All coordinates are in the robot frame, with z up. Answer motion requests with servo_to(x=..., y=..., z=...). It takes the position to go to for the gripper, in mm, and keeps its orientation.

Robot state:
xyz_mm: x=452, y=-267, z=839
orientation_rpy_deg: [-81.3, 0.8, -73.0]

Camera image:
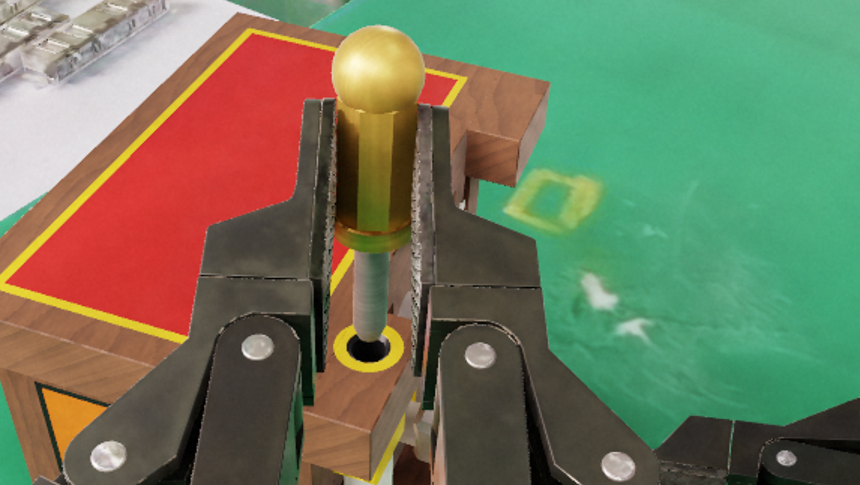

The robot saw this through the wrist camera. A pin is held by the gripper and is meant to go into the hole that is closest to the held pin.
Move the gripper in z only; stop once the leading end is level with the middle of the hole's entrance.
servo_to(x=452, y=-267, z=834)

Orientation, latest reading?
[-81.3, 0.8, -73.0]
